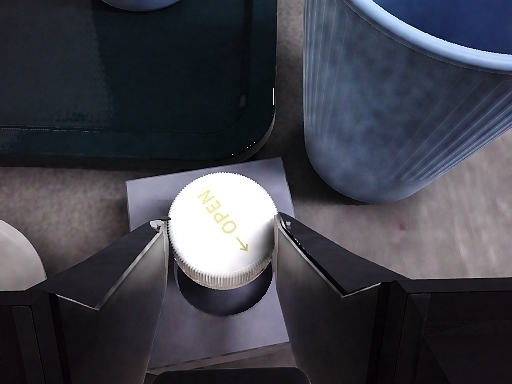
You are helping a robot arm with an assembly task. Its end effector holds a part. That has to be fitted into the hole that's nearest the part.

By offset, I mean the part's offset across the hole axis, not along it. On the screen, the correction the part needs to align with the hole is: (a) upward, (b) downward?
(b) downward
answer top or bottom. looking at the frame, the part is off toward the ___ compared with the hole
top
